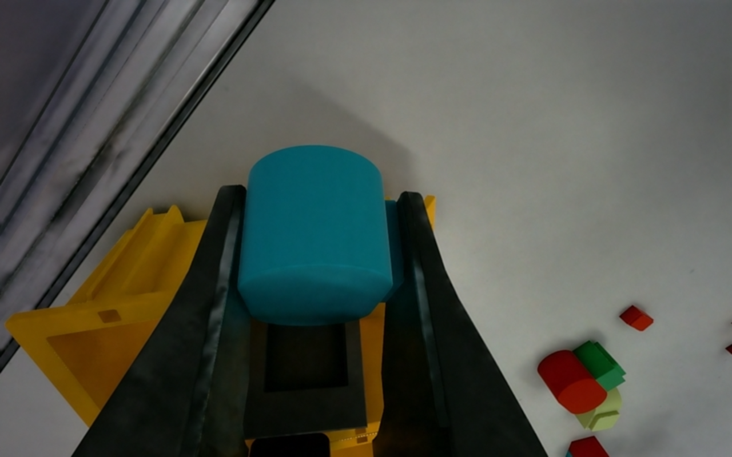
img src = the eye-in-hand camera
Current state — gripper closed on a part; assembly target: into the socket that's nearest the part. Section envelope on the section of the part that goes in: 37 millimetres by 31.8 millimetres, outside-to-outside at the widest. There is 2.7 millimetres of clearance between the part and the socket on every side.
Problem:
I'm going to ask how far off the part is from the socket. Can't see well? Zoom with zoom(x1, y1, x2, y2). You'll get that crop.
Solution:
zoom(150, 137, 470, 457)
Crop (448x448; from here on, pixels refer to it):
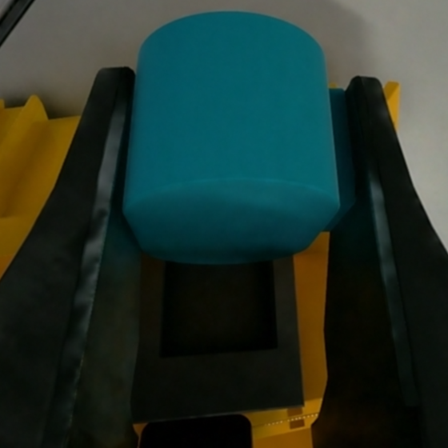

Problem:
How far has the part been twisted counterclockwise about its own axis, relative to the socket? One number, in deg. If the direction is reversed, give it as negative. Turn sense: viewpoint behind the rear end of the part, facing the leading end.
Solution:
-1

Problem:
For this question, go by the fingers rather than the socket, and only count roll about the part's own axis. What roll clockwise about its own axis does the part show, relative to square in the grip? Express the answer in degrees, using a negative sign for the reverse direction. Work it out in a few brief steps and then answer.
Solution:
Across its leading end, its midline runs from (198, 206) to (253, 205)
Square in the fingers, that would run from (198, 205) to (253, 206)
So it's rolled about 1° counterclockwise
Final answer: -1

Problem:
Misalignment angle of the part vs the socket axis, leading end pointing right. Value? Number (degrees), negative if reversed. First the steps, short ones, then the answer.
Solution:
Leading end at (226, 205)
50 mm back along its center line: (235, 125)
If it were straight, that would be at (239, 115)
The difference has a component of 3.3 px left
At about 5.34 px/mm, that's 3.3 / 5.34 = 0.6 mm
Its rear end leans asin(0.6 / 50) = 1° that way, so its leading end points right
Final answer: 1

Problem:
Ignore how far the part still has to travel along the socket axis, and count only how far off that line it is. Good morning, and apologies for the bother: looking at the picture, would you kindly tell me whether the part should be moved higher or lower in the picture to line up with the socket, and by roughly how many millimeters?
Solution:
Lower, by 13.1 mm

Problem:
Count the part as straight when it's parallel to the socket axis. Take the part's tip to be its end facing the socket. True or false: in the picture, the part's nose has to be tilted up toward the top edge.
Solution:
False

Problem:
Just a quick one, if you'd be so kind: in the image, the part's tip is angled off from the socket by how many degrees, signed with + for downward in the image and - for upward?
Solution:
-3°

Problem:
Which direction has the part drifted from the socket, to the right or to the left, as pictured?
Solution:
It has drifted to the left.

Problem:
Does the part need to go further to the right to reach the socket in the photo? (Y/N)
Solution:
Y

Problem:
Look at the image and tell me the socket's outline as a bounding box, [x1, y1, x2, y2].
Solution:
[158, 248, 277, 357]

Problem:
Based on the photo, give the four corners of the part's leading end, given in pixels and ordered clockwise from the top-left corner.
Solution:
(199, 152), (252, 153), (254, 263), (196, 265)

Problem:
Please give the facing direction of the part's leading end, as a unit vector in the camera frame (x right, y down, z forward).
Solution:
[-0.17, 0.44, 0.88]
